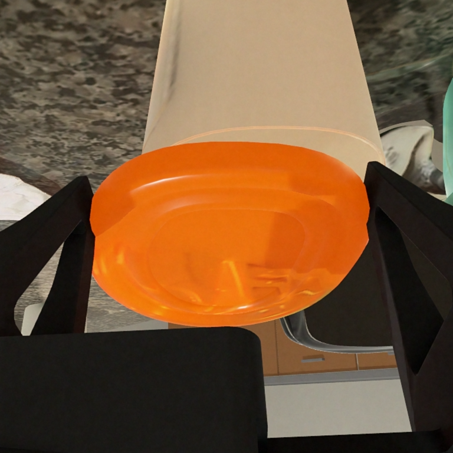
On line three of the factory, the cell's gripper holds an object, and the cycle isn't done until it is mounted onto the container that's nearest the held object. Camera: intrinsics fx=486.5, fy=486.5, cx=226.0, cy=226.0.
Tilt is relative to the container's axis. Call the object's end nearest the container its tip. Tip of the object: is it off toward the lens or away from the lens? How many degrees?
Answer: Away from the lens, 11°

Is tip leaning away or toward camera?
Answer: away
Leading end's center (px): (221, 250)
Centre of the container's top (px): (252, 205)
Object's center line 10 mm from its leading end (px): (222, 273)
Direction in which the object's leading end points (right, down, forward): [-0.03, -0.87, 0.50]
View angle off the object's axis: 63°
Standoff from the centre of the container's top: 17.9 mm
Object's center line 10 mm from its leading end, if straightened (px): (222, 275)
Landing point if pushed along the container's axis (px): (220, 207)
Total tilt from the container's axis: 11°
